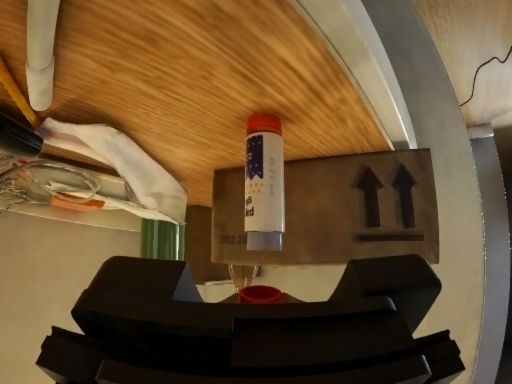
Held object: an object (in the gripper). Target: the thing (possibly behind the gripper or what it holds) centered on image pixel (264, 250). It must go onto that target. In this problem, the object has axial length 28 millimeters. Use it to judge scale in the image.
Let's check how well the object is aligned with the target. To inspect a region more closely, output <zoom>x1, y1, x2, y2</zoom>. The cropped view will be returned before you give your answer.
<zoom>210, 210, 310, 310</zoom>
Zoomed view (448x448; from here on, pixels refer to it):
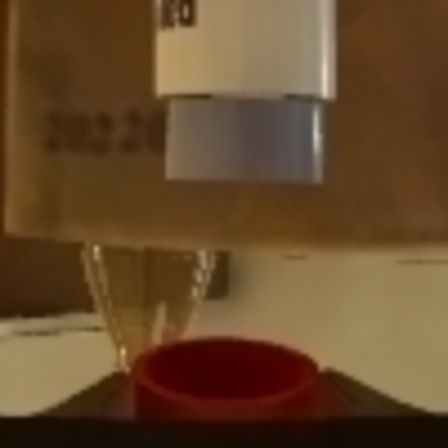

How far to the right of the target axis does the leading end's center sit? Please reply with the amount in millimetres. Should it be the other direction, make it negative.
-2

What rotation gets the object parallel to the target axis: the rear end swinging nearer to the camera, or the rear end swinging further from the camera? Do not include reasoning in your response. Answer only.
nearer

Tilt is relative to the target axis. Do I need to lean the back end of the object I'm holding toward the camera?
Yes.
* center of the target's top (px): (245, 181)
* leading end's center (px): (225, 368)
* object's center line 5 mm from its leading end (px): (224, 400)
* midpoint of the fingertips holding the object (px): (215, 394)
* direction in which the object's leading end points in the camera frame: [0.02, -1.00, 0.02]
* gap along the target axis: 27 mm
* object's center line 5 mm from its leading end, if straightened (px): (224, 402)
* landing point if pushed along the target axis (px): (229, 180)
